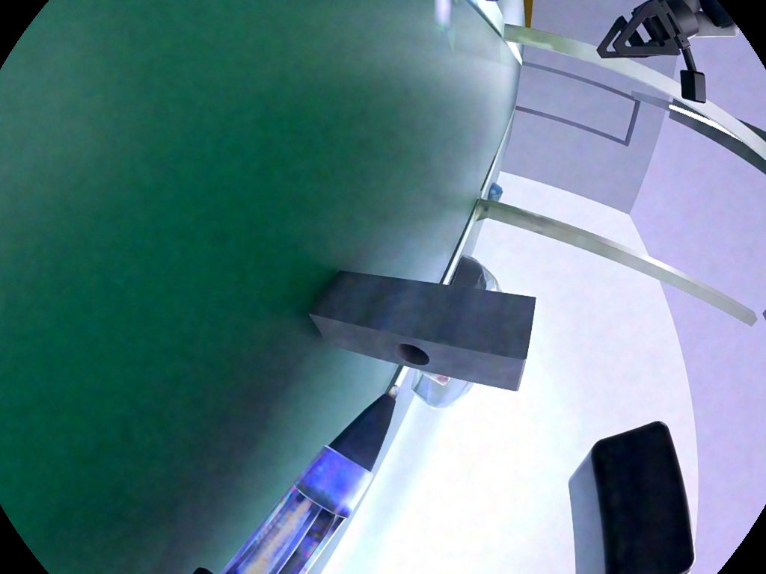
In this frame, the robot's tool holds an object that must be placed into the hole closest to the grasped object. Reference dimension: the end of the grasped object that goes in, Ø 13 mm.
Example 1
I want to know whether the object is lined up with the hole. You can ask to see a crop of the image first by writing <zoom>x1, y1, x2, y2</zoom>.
<zoom>250, 310, 470, 530</zoom>
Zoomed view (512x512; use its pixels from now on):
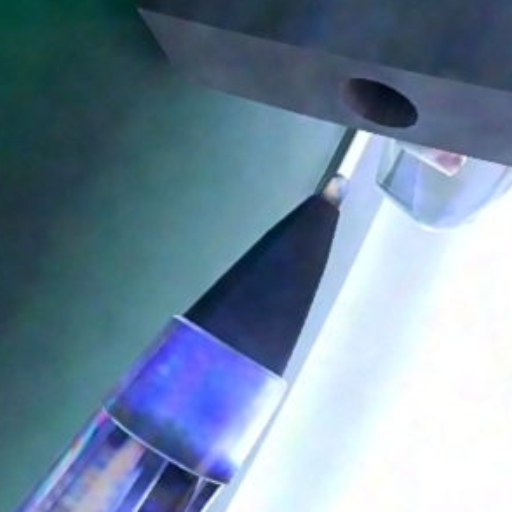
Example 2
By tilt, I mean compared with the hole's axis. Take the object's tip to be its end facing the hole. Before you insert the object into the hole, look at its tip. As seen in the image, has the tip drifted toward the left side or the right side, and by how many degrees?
The right side, 6 degrees
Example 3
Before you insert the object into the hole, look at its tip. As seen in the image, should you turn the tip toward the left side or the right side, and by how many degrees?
The left side, 6 degrees
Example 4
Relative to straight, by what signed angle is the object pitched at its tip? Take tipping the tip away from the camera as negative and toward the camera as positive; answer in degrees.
+3°
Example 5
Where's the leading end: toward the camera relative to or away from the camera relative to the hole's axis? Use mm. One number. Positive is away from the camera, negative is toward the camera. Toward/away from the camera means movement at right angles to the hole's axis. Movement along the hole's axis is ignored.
2.6
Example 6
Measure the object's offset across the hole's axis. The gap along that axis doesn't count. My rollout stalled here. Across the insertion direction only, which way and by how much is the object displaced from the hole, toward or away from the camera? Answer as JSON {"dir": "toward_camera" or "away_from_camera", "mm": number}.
{"dir": "away_from_camera", "mm": 2.6}
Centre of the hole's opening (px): (377, 104)
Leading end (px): (342, 177)
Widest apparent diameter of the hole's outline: 86 px
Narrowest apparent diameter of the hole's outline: 39 px
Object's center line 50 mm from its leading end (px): (168, 438)
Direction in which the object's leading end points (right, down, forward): [0.51, -0.68, 0.52]
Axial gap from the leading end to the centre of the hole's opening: 13.6 mm
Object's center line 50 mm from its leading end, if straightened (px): (198, 457)
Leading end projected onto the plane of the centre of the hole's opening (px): (373, 110)
